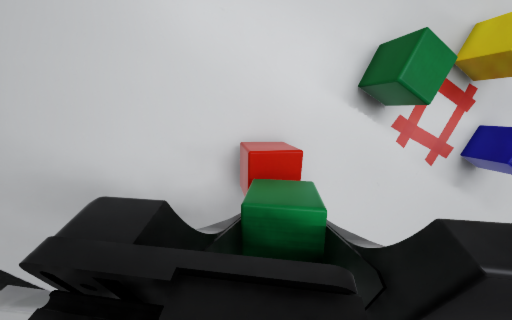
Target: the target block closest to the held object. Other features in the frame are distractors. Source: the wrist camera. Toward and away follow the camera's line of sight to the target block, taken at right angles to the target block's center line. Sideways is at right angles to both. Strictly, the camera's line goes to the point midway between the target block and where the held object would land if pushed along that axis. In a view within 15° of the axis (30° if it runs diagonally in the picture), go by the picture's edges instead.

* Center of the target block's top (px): (275, 178)
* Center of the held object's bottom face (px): (281, 206)
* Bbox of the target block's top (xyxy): [248, 150, 304, 206]
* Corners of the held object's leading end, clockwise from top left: (253, 177), (313, 180), (309, 235), (252, 230)
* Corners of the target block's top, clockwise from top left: (248, 152), (304, 150), (299, 202), (248, 206)
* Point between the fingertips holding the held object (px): (280, 215)
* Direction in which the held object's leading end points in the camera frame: [0.13, -0.21, 0.97]
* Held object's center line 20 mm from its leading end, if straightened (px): (291, 219)
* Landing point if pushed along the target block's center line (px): (277, 200)

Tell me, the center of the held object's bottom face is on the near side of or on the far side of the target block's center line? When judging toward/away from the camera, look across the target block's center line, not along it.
Far side

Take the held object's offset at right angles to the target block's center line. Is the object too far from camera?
Yes

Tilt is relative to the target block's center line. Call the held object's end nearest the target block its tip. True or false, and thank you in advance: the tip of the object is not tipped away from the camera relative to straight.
False

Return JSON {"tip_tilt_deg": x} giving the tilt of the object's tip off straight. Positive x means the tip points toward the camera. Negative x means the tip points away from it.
{"tip_tilt_deg": -15}

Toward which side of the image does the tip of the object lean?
Right

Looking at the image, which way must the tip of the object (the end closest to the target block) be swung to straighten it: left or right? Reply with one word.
left
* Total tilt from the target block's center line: 21°
